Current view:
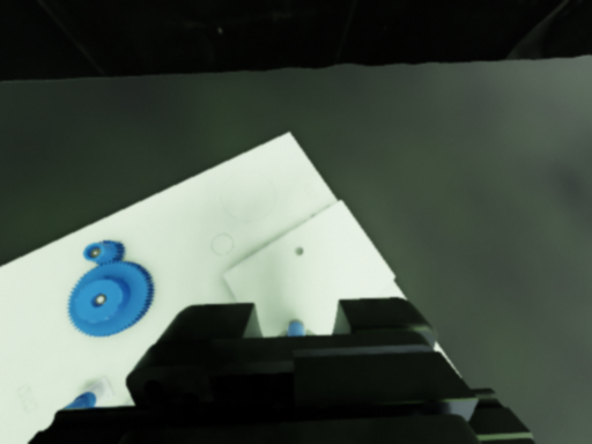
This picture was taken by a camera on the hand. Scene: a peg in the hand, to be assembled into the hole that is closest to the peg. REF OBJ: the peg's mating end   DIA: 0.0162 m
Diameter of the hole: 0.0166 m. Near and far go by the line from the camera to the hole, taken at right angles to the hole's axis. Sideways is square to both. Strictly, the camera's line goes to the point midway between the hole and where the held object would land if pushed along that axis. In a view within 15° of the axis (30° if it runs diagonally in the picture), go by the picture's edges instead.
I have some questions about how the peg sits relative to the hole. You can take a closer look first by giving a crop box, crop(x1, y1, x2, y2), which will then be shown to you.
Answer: crop(230, 270, 350, 390)
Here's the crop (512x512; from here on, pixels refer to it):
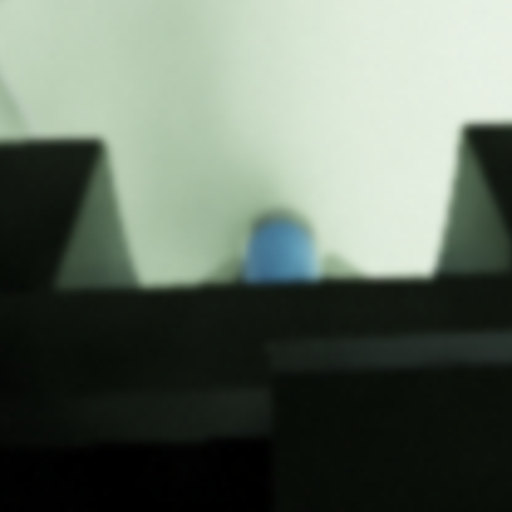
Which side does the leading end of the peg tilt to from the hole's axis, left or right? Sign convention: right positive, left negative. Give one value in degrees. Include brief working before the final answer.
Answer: Leading end at (280, 259)
10 mm back along its center line: (281, 278)
If it were straight, that would be at (287, 277)
The difference has a component of 6.6 px left
At about 5.08 px/mm, that's 6.6 / 5.08 = 1.3 mm
Its tail end leans asin(1.3 / 10) = 7° that way, so its leading end points right
So: 7
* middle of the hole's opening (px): (280, 249)
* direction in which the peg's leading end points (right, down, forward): [-0.01, 0.22, 0.98]
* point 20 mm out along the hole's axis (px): (294, 285)
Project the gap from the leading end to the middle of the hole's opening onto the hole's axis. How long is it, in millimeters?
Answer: Unclear at this size: probably 0 to 20 mm. A closer look would settle it.
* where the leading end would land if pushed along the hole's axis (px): (277, 251)
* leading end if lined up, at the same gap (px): (283, 257)
